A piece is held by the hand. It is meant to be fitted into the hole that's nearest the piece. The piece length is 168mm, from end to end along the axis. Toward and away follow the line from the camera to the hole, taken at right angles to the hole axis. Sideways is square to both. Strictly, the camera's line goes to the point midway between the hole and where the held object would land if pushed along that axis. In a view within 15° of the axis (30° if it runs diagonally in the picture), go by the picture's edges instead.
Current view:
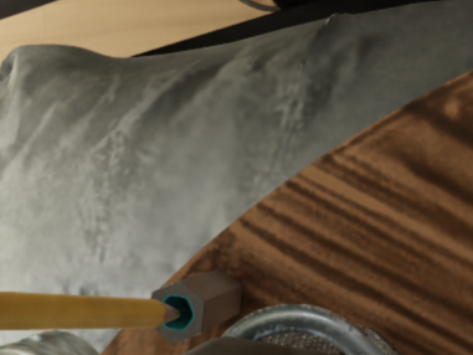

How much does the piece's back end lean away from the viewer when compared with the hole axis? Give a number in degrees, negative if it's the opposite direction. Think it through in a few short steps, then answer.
Leading end at (181,313)
50 mm back along its center line: (85,312)
If it were straight, that would be at (112,342)
The difference has a component of 16.1 px away from the viewer
At about 4.3 px/mm, that's 16.1 / 4.3 = 3.7 mm
Its back end leans asin(3.7 / 50) = 4° that way, so its leading end points toward the viewer
Answer: 4
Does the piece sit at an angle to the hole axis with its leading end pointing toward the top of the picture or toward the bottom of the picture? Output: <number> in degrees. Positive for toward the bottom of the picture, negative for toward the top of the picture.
9
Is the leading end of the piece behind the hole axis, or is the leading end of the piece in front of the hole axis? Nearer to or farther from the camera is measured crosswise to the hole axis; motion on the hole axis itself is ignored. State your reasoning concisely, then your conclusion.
Leading end at (181,313), hole at (176,312)
Gap along the axis ≈ 3.4 mm
Pushed straight in, it lands at (185,312)
Its miss has a component of 8.4 px toward the viewer
Scale that way ≈ 3.48 px/mm
Offset = 8.4 / 3.48 = 2.4 mm
Answer: In front
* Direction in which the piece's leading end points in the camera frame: [0.45, 0.17, 0.88]
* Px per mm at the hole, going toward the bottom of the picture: 3.7
